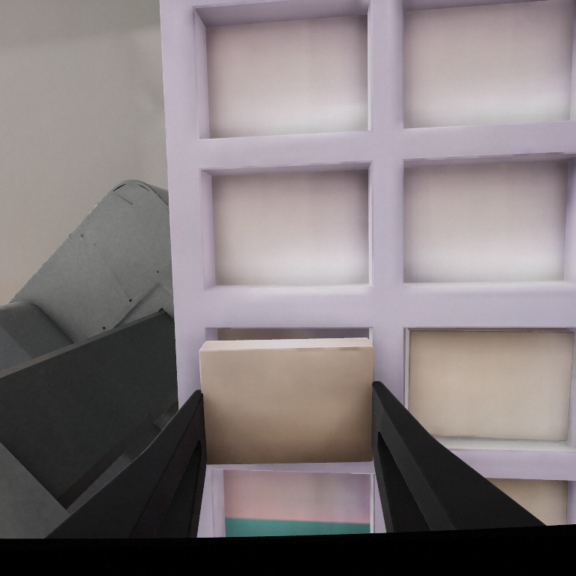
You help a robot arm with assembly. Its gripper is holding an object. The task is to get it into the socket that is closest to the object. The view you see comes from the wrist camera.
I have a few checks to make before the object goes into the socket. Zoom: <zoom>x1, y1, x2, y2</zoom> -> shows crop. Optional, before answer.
<zoom>150, 240, 460, 550</zoom>
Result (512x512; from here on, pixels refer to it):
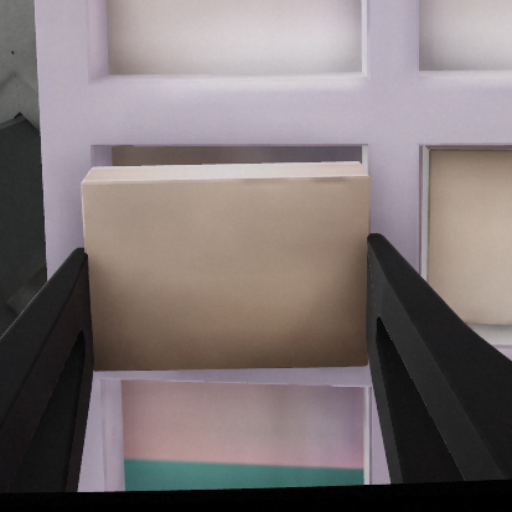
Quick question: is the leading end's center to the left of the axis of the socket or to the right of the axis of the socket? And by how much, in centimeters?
right, 0.02 cm
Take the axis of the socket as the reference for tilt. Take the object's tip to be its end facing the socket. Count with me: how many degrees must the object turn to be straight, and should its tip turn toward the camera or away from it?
2 degrees, away from the camera.
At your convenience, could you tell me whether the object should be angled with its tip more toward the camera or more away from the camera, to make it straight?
Away
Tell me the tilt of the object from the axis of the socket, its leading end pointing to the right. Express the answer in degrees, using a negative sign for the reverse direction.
-6
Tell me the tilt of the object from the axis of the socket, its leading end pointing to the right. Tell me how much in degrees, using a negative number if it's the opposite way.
-6
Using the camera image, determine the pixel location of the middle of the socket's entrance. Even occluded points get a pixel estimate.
(230, 243)
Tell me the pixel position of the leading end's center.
(227, 254)
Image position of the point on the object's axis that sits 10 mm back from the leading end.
(227, 277)
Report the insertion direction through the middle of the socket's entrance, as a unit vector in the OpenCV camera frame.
[0.10, -0.10, 0.99]
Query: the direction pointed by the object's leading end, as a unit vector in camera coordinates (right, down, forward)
[0.01, -0.17, 0.99]
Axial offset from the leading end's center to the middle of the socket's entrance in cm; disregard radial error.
0.55 cm
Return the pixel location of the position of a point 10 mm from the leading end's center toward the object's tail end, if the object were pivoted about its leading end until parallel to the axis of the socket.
(222, 273)
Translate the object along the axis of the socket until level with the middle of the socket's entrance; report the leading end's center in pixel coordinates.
(230, 245)
